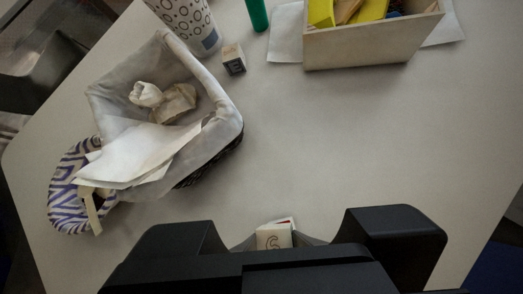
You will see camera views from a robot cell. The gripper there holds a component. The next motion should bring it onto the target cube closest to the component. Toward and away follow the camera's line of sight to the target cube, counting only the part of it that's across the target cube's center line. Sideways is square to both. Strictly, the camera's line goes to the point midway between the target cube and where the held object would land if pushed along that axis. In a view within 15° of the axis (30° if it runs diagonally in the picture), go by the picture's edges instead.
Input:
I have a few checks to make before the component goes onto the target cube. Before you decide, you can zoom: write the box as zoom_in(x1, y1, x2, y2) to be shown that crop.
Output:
zoom_in(220, 194, 320, 294)
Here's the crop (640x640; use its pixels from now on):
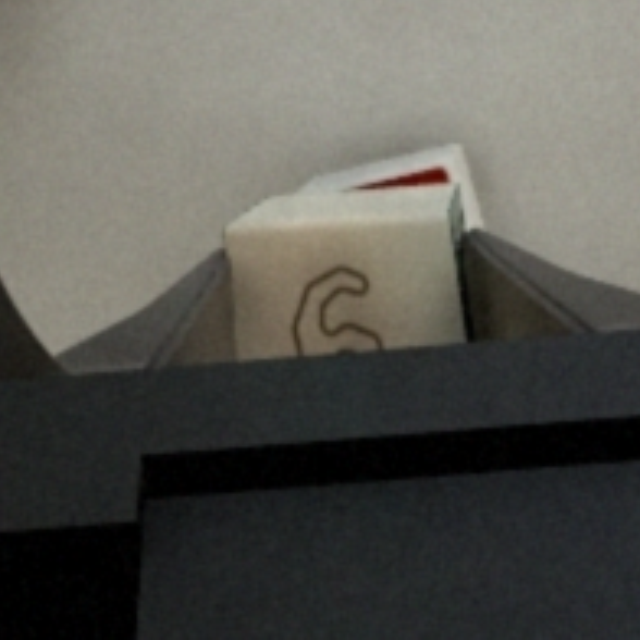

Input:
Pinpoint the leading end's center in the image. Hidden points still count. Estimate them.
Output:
(375, 294)

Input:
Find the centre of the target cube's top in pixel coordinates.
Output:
(382, 285)

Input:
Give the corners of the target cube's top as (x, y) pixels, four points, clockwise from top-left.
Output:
(271, 206), (445, 164), (503, 370), (317, 409)

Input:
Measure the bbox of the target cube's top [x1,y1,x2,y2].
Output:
[271, 164, 503, 409]

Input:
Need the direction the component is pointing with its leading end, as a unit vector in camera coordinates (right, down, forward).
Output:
[0.21, 0.29, 0.93]

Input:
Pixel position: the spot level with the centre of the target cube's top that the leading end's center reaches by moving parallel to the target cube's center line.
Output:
(383, 281)

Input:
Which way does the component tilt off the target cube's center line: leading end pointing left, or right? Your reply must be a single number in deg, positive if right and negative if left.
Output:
-1

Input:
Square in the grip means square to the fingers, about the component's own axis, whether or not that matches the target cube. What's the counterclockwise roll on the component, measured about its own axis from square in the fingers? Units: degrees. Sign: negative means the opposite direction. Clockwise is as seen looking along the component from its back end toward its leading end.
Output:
+1

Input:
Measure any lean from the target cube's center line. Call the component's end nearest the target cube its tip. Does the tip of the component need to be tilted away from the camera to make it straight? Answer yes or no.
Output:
no

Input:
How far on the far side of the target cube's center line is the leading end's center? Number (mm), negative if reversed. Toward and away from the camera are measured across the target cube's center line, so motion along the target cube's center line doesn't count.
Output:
0

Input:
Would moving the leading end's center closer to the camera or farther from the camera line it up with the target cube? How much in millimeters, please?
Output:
0 mm

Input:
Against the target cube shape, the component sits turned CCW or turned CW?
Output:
CW

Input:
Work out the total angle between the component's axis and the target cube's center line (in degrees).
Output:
3°
